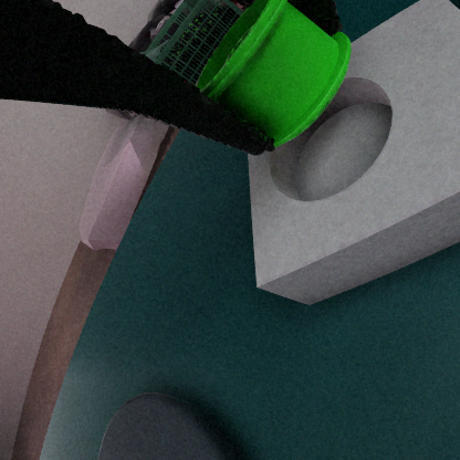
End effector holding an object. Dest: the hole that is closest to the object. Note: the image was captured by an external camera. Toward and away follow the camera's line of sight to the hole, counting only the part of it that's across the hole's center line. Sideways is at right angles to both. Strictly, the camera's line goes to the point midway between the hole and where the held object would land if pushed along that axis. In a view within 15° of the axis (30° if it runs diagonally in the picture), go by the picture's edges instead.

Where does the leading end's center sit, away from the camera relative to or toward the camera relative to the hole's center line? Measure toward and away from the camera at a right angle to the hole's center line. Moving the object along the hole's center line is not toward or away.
away

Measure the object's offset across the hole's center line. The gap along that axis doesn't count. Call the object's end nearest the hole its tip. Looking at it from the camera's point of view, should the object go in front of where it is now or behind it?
front

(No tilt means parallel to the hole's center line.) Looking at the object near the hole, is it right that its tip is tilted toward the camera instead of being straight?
Yes

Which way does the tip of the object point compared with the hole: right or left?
Right

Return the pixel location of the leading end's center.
[303, 91]

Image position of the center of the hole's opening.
[325, 134]

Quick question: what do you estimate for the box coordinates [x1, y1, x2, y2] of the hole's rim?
[269, 77, 392, 200]

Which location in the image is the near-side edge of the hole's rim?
[363, 174]

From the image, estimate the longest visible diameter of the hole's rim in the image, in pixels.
145 px

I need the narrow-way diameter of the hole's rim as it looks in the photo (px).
95 px

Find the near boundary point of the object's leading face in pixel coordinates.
[326, 113]

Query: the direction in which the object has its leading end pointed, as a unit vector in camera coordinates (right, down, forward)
[0.76, 0.41, 0.51]

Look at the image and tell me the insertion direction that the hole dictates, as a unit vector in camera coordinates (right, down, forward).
[0.62, 0.38, 0.68]

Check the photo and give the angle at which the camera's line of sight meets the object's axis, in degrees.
68.1°

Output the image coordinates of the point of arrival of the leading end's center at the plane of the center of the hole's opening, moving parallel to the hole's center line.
[331, 119]
